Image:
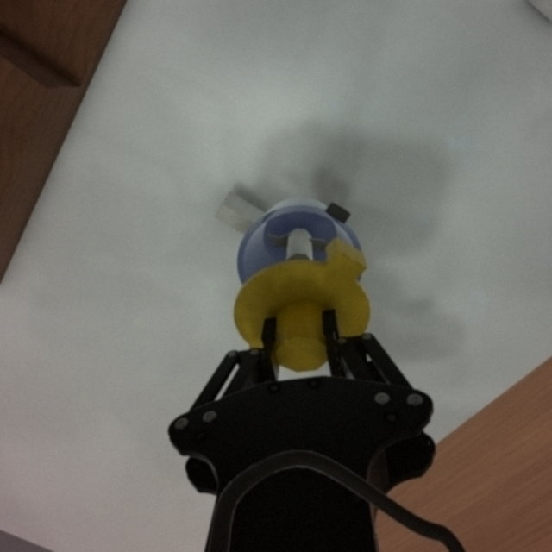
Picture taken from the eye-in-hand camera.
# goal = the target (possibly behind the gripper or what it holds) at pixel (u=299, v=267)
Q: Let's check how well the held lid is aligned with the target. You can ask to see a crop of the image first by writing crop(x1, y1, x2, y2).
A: crop(210, 180, 490, 460)
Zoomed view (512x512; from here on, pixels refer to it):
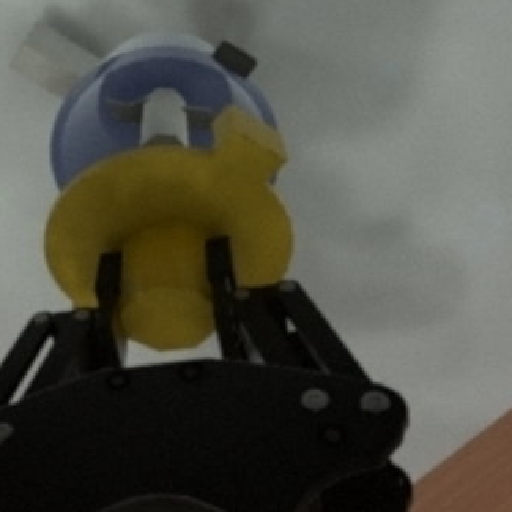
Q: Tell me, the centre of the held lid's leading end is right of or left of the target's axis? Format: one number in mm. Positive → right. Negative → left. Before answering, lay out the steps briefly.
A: Leading end at (166, 223), target at (164, 159)
Gap along the axis ≈ 10.6 mm
Pushed straight on, it lands at (166, 205)
Its miss has a component of 2.4 px right
Scale that way ≈ 3.35 px/mm
Offset = 2.4 / 3.35 = 0.7 mm
Final answer: 0.7
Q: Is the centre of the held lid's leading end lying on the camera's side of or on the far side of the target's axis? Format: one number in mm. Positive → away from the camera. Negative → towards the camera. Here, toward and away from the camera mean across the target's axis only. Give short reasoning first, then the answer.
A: Leading end at (166, 223), target at (164, 159)
Gap along the axis ≈ 10.6 mm
Pushed straight on, it lands at (166, 205)
Its miss has a component of 46.6 px away from the camera
Scale that way ≈ 2.99 px/mm
Offset = 46.6 / 2.99 = 15.6 mm
Final answer: 15.6
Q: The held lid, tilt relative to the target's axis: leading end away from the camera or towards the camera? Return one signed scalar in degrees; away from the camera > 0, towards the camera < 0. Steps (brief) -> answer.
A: If it were straight, the held lid would be seen about 30° from end-on
It's seen about 42° from end-on
Its back end leans 42 - 30 = 12° away from the camera, so its leading end points towards the camera
Final answer: -12
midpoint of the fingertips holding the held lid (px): (170, 268)
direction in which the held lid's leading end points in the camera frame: [0.03, -0.62, 0.78]
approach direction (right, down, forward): [0.06, -0.44, 0.89]
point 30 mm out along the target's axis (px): (164, 208)
